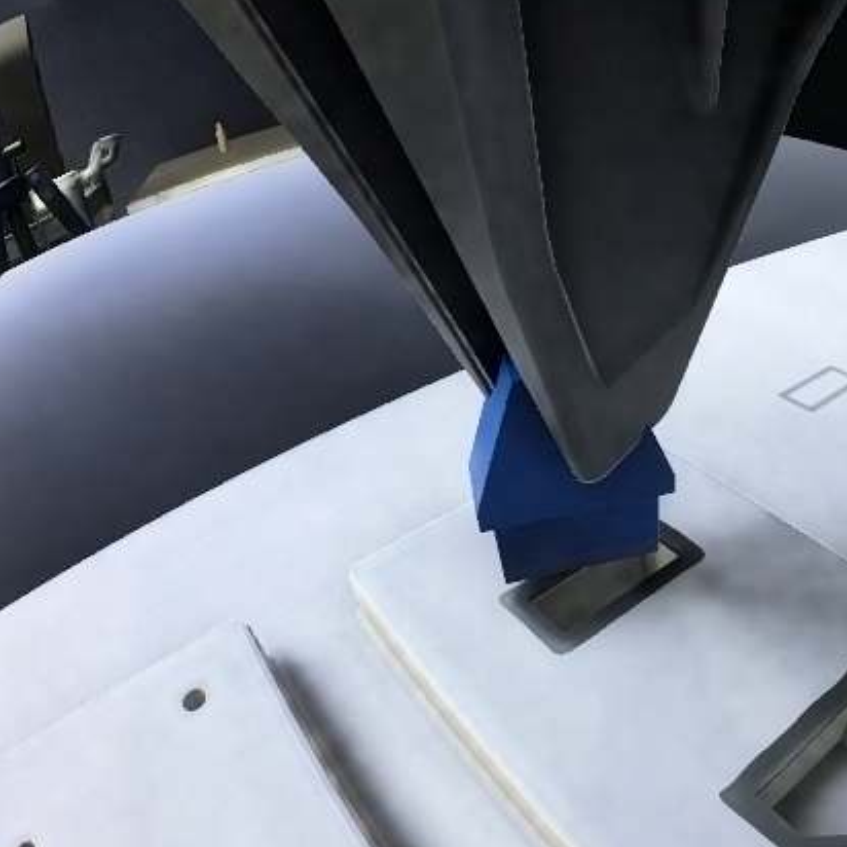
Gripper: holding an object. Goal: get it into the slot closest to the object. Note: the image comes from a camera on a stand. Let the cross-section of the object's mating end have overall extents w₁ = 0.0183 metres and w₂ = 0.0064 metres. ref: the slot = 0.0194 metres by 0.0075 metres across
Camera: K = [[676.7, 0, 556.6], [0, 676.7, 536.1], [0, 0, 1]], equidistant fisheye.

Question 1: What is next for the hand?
Roll the object 26° anticlockwise, as seen from its rear end. Move the object 3.3 mm to the right. Then slide it straight in.

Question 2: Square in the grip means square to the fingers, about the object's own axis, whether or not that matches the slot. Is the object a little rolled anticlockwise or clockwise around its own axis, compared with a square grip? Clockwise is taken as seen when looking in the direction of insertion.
clockwise

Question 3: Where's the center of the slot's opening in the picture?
[606, 575]

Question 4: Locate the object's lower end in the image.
[577, 549]

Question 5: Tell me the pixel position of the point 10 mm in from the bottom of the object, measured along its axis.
[569, 483]

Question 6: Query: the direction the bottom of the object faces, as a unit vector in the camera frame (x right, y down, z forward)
[0.10, 0.73, 0.67]

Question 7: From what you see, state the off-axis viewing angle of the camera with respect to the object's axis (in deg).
46°

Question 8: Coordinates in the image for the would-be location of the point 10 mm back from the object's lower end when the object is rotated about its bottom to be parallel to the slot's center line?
[571, 482]

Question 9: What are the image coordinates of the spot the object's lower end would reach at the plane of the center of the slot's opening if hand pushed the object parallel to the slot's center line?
[579, 576]

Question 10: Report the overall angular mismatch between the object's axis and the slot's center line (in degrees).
1°
